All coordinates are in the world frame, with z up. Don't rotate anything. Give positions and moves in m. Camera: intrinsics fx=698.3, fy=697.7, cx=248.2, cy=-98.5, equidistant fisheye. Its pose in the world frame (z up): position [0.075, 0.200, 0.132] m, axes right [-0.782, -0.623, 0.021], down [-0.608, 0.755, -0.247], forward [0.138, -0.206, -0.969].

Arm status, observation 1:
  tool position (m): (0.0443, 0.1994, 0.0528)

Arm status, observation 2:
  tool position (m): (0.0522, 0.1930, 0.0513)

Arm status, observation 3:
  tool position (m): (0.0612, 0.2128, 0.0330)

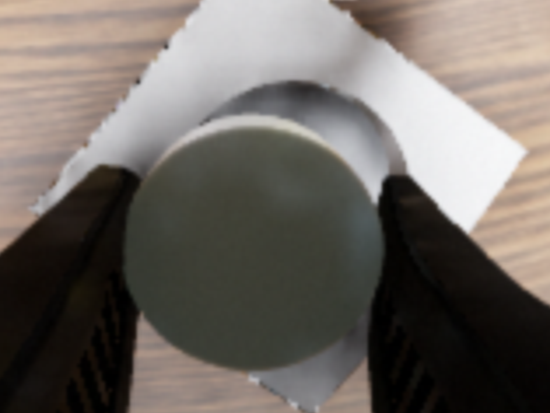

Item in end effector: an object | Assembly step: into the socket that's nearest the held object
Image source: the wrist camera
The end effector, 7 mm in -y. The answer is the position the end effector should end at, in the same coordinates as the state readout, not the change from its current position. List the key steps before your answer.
Now at (0.0612, 0.2128, 0.0330)
Move by (0.0000, -0.0070, 0.0000)
x: 0.0612 + 0.0000 = 0.0612
y: 0.2128 - 0.0070 = 0.2058
z: 0.0330 + 0.0000 = 0.0330
So: (0.0612, 0.2058, 0.0330)
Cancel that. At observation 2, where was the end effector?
(0.0522, 0.1930, 0.0513)
